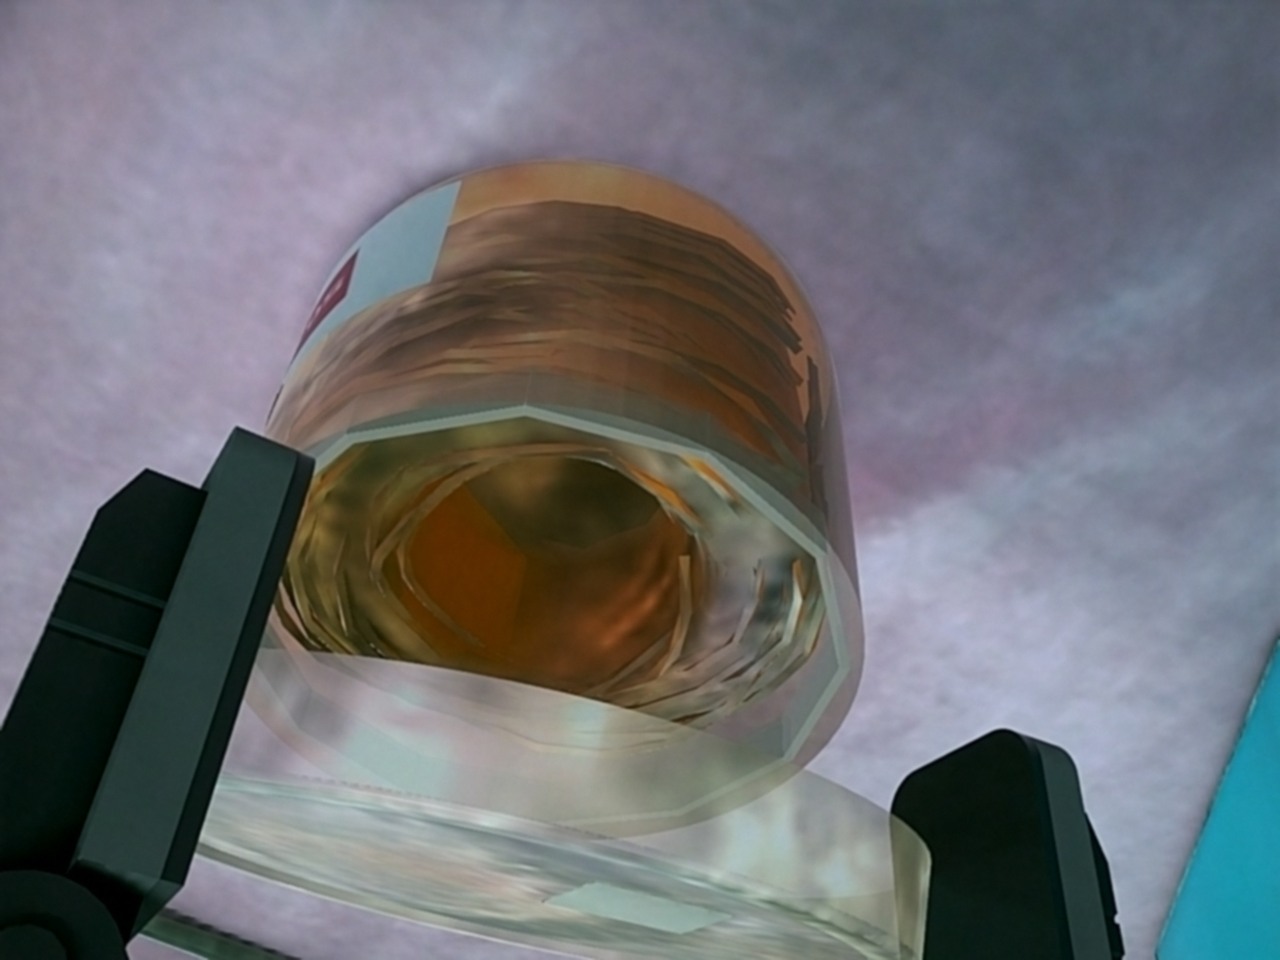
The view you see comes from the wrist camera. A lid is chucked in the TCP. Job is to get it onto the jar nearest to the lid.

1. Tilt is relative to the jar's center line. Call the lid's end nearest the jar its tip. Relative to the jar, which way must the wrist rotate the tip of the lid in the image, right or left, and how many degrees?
Left, 5 degrees
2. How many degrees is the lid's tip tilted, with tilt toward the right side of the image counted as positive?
5°
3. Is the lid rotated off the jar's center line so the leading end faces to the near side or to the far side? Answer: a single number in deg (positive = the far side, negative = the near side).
-23
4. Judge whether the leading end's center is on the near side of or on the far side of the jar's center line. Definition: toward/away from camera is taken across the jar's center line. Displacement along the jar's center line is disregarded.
Near side
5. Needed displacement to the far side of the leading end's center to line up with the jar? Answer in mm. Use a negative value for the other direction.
7.5
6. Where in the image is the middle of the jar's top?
(536, 650)
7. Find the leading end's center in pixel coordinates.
(520, 797)
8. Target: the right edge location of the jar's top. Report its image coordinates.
(839, 692)
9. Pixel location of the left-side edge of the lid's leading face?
(125, 710)
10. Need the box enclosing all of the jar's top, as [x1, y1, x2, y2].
[227, 413, 843, 824]
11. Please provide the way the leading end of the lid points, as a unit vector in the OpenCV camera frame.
[0.19, -0.88, 0.44]
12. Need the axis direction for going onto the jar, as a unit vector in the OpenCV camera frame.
[0.05, -0.66, 0.75]
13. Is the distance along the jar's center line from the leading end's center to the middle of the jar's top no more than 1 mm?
No
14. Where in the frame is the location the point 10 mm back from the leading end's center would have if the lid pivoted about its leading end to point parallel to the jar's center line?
(509, 879)
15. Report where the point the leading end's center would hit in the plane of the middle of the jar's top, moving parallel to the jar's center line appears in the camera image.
(546, 613)
